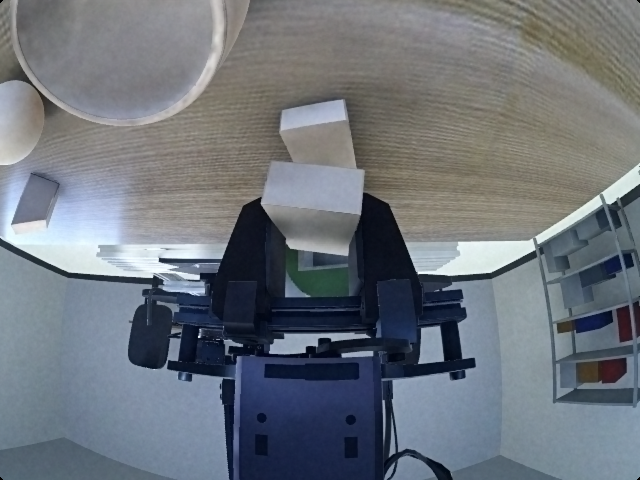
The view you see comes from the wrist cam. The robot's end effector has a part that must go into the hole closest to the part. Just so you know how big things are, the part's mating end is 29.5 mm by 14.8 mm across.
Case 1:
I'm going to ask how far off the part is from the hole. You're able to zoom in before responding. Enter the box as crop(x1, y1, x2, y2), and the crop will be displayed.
crop(200, 120, 390, 310)
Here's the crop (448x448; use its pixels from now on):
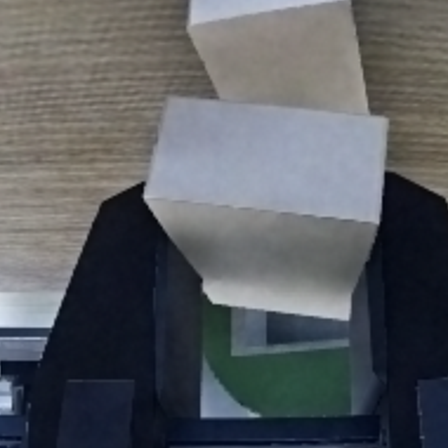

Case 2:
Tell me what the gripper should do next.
Tilt the part's rear end 11° left and 7° up in the image, pivoting on its leading end. Turn it 10° counterclockwise, as seen from its rear end. Then push it straight in.

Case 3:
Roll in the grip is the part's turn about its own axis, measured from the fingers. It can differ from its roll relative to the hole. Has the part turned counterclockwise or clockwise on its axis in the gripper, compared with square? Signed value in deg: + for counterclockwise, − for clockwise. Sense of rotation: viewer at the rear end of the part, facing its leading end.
-9

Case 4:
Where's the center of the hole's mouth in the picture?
(307, 309)

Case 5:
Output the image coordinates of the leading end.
(285, 278)

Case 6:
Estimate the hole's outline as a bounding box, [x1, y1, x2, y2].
[245, 270, 373, 347]

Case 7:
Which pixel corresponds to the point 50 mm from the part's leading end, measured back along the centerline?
(270, 185)

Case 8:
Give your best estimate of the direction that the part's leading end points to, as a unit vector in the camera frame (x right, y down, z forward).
[0.05, 0.25, 0.97]

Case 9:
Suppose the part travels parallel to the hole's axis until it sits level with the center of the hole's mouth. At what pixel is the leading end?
(305, 309)

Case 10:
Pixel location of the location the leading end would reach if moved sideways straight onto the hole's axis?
(287, 278)

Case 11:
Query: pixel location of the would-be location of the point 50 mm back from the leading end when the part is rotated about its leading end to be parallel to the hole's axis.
(204, 155)

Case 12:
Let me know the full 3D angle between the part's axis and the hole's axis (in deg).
13°
